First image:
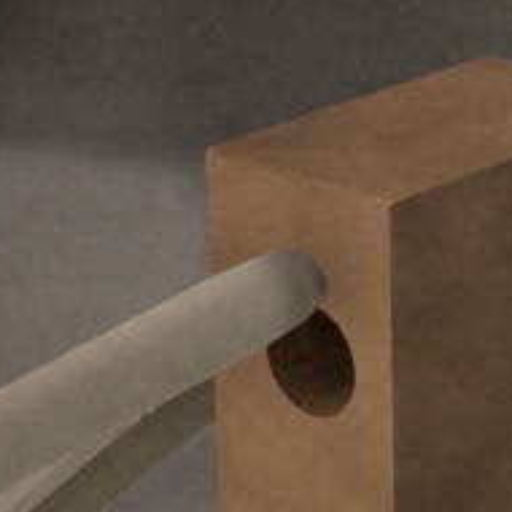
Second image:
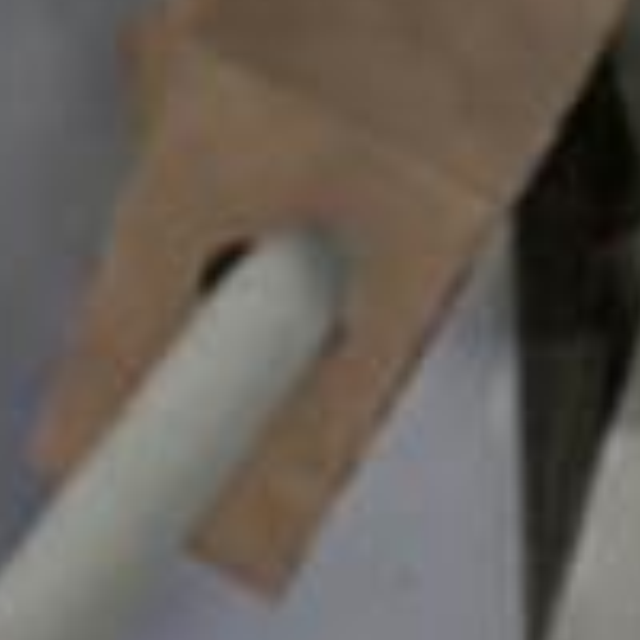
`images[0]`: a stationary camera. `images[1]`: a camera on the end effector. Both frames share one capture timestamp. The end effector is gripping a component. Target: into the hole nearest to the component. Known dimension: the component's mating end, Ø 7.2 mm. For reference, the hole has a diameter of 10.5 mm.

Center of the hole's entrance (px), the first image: [310, 359]
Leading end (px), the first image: [314, 270]
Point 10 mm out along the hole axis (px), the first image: [227, 393]
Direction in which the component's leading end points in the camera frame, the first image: [0.64, -0.41, 0.65]
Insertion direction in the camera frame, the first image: [0.60, -0.30, 0.74]
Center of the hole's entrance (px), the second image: [271, 305]
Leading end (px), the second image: [328, 237]
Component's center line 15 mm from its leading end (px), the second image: [205, 403]
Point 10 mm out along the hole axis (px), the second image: [205, 403]
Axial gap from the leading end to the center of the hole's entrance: 1 mm
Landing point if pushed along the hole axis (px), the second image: [333, 230]
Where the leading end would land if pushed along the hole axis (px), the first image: [320, 268]
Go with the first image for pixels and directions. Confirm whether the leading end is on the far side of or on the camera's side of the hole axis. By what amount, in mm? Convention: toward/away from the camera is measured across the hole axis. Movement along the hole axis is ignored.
6 mm to the camera's side
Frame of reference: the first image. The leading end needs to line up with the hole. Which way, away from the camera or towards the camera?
Away
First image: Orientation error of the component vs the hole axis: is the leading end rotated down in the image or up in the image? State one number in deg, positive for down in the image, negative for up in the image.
-6
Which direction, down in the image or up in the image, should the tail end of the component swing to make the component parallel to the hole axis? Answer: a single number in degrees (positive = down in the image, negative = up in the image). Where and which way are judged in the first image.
-6
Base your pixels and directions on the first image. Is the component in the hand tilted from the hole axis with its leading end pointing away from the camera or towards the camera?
Towards
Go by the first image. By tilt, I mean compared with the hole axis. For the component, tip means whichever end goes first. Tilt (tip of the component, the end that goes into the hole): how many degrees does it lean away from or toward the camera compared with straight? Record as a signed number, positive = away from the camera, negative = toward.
-7°
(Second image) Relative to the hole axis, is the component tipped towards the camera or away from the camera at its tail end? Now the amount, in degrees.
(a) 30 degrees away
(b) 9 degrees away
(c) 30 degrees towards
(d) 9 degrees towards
b
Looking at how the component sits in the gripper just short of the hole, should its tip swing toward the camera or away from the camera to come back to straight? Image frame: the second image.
Its tip should swing 9° away from the camera.
